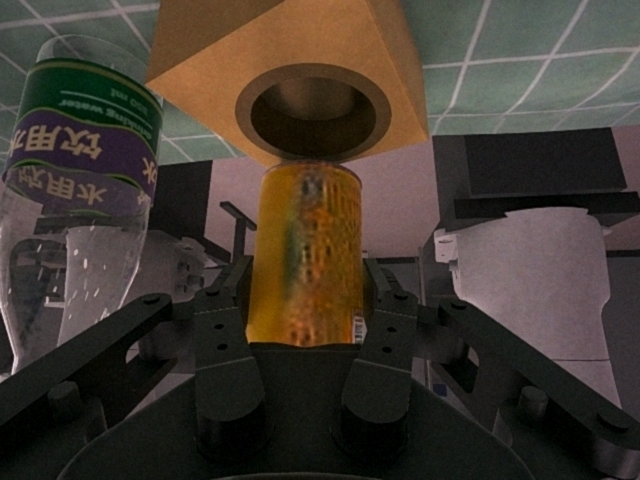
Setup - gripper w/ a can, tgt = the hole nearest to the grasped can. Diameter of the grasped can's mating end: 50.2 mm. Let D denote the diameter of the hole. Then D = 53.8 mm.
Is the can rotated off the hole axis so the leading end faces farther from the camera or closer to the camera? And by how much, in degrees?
Farther, 1°
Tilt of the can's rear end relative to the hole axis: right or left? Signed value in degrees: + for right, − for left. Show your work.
Leading end at x=311, y=185
50 mm back along its center line: x=307, y=284
If it were straight, that would be at x=309, y=284
The difference has a component of 2.3 px left
At about 2.19 px/mm, that's 2.3 / 2.19 = 1.1 mm
Its rear end leans asin(1.1 / 50) = 1° that way, so its leading end points right
Final answer: -1
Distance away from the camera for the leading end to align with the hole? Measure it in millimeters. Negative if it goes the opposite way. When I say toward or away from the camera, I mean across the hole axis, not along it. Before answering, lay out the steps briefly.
Leading end at x=311, y=185, hole at x=313, y=124
Gap along the axis ≈ 16.0 mm
Pushed straight in, it lands at x=312, y=156
Its miss has a component of 32.4 px farther from the camera
Scale that way ≈ 1.2 px/mm
Offset = 32.4 / 1.2 = 27.0 mm
Final answer: -27.0
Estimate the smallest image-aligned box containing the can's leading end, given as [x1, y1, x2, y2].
[260, 158, 362, 205]
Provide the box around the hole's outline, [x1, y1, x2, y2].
[250, 77, 376, 156]
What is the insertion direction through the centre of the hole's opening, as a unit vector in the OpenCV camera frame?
[0.01, -0.96, 0.28]
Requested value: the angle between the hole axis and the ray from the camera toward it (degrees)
54°
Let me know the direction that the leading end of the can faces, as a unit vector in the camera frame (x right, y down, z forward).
[0.03, -0.96, 0.29]
